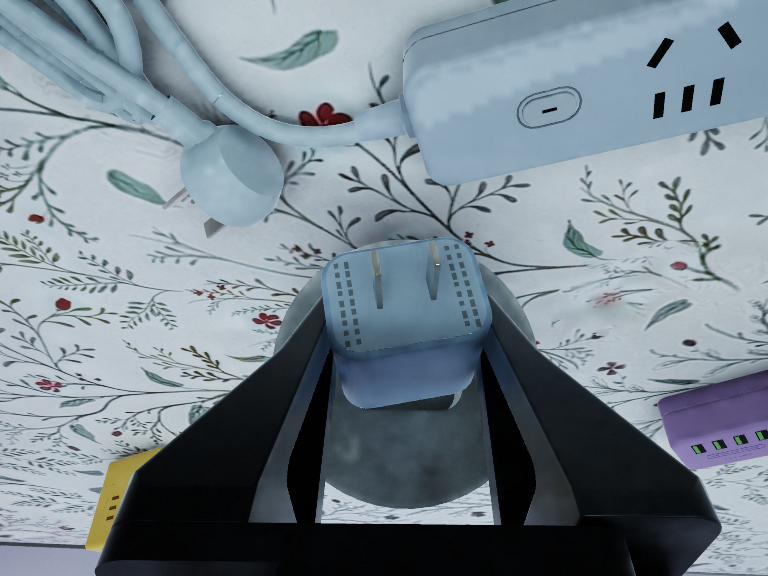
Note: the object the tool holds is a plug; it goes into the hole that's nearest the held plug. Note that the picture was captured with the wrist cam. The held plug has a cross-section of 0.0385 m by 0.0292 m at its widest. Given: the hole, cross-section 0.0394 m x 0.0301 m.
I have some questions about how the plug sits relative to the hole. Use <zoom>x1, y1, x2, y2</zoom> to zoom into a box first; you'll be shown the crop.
<zoom>320, 220, 550, 450</zoom>
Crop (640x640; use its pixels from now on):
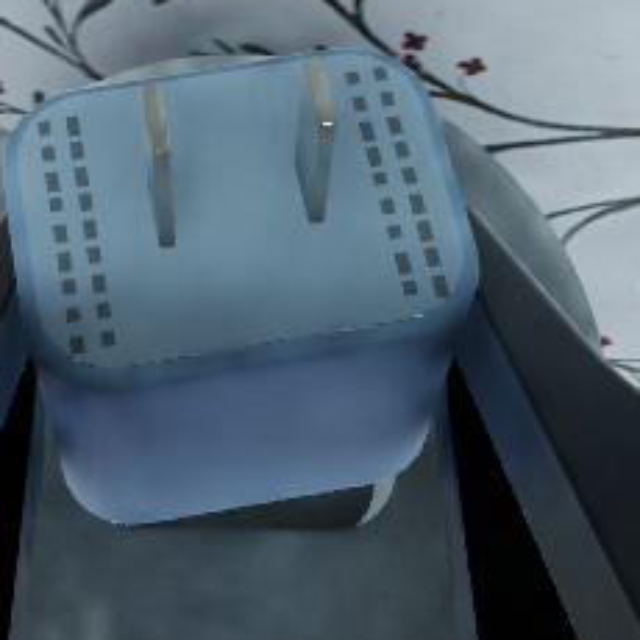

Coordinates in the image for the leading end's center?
(232, 377)

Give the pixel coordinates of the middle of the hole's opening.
(235, 405)

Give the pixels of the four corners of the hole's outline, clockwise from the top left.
(81, 285), (392, 287), (397, 531), (73, 527)

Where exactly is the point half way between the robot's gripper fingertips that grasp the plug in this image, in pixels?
(238, 250)

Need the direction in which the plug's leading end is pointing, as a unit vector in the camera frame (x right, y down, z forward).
[0.02, 0.49, 0.87]

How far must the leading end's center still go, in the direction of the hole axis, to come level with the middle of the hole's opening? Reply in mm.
Can't tell exactly when looking along the axis: about 21 to 41 mm. A look from the side would settle it.

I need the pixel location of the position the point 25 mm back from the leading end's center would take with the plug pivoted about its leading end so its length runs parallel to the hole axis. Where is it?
(231, 340)

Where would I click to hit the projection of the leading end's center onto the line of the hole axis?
(235, 375)

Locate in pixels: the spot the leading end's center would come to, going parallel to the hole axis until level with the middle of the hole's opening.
(232, 407)

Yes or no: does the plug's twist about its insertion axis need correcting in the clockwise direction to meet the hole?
Yes

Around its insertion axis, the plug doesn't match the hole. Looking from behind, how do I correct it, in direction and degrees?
Clockwise by 11.1°

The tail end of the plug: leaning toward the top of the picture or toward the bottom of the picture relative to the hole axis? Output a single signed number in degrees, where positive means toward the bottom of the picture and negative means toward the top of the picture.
-14.5

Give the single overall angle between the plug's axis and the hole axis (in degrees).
14.5
